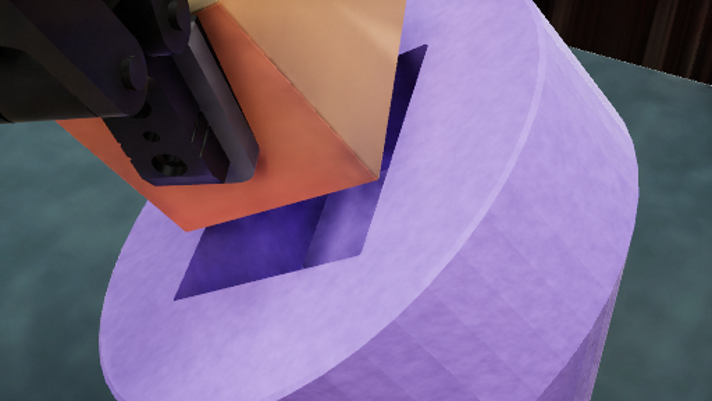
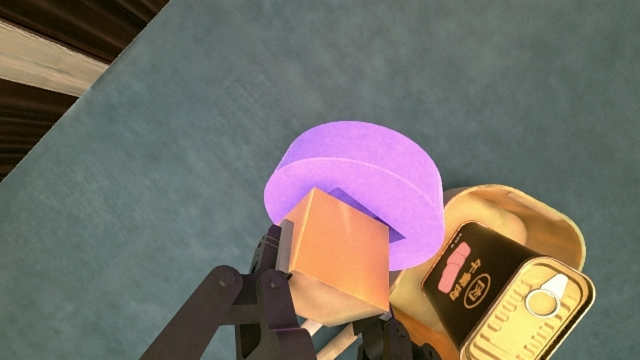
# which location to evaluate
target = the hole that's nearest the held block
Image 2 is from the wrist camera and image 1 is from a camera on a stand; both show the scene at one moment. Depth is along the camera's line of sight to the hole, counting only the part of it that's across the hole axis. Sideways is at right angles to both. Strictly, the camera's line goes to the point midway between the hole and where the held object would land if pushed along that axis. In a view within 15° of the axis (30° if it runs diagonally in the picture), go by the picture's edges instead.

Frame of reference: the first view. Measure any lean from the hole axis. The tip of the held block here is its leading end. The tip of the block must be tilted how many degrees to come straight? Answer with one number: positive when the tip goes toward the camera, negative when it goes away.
+8°

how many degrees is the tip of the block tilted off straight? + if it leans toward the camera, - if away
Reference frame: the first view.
-8°

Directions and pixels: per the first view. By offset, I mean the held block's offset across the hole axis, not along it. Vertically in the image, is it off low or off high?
High

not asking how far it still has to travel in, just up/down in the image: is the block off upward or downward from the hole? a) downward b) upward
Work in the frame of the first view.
b

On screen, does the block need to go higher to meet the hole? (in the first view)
No

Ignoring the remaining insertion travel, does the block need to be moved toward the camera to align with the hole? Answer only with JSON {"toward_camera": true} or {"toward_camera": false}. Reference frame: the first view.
{"toward_camera": true}

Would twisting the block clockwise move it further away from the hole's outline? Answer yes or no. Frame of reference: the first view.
No

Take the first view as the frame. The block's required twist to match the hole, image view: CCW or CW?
CW
